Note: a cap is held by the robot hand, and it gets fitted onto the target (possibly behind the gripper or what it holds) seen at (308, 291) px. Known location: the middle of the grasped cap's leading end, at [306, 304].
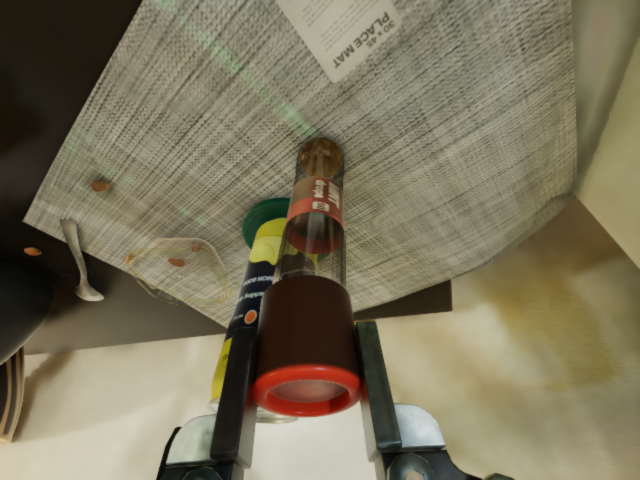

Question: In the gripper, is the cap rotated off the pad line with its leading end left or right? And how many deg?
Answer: right, 1 deg
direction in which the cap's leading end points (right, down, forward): [-0.03, -0.65, 0.76]

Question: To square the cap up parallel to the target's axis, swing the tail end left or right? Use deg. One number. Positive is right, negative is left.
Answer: -5

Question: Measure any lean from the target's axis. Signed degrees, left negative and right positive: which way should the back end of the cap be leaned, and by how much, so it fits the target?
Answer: -5°
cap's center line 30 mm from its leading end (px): [306, 375]
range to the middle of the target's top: 12.9 cm

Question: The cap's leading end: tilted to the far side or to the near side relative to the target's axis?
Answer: far side

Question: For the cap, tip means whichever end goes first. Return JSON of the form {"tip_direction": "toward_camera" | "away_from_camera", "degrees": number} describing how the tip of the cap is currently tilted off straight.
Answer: {"tip_direction": "away_from_camera", "degrees": 7}
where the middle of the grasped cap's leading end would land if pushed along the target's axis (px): [307, 290]

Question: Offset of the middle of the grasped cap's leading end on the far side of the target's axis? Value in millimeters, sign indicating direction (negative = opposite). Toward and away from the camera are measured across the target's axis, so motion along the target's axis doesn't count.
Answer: 0
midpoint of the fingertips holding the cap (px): [305, 334]
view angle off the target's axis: 58 deg
